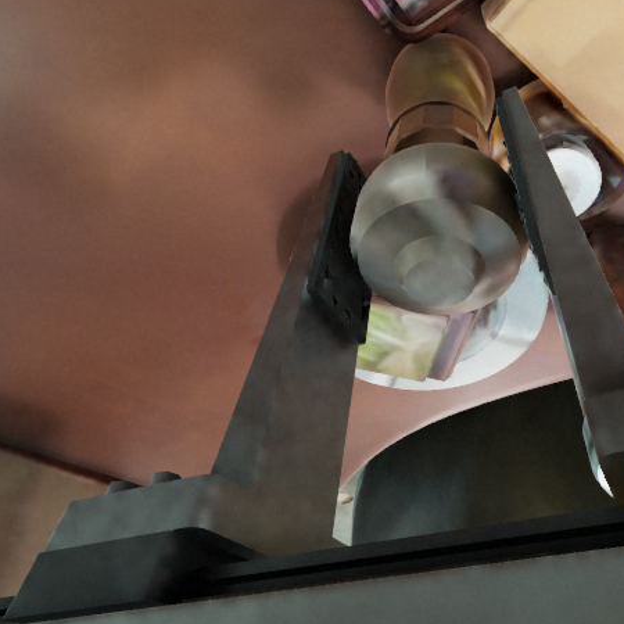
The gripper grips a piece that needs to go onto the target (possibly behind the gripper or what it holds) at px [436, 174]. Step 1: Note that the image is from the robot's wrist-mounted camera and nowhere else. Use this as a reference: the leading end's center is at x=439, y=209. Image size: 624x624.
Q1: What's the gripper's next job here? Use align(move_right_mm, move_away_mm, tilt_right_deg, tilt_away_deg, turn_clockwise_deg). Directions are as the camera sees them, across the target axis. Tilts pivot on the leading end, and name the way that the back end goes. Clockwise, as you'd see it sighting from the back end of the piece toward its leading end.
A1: align(-1.3, 8.3, -1, -6, 0)
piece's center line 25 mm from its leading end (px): x=439, y=280
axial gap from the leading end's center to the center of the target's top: 34.8 mm
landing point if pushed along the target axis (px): x=441, y=151
